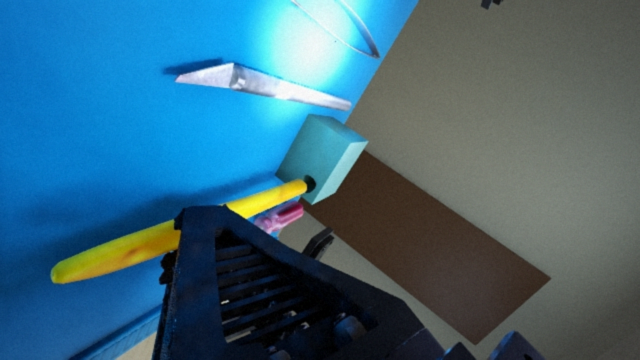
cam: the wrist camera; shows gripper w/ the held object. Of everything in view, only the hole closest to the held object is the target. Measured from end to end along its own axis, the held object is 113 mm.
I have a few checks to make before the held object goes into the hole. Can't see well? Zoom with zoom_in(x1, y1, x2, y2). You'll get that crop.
zoom_in(260, 140, 360, 240)
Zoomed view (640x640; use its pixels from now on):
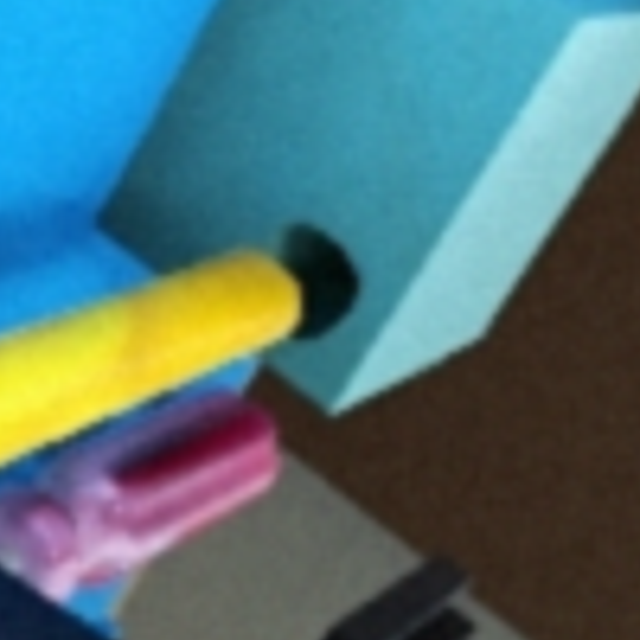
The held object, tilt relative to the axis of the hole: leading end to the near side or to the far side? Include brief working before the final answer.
If it were straight, the held object would be seen about 28° from end-on
It's seen about 39° from end-on
Its rear end leans 39 - 28 = 11° to the far side, so its leading end points to the near side
So: Near side
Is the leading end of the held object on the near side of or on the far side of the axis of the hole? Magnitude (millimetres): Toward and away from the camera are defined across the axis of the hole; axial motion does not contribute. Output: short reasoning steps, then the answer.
Leading end at [272, 289], hole at [302, 281]
Gap along the axis ≈ 6.4 mm
Pushed straight in, it lands at [303, 278]
Its miss has a component of 2.1 px to the near side
Scale that way ≈ 9.59 px/mm
Offset = 2.1 / 9.59 = 0.2 mm
So: Near side, 0.2 mm
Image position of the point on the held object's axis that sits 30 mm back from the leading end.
[43, 377]
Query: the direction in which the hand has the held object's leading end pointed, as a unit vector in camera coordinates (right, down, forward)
[0.54, -0.21, 0.82]
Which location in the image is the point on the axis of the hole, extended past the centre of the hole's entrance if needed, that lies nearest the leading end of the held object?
[271, 292]
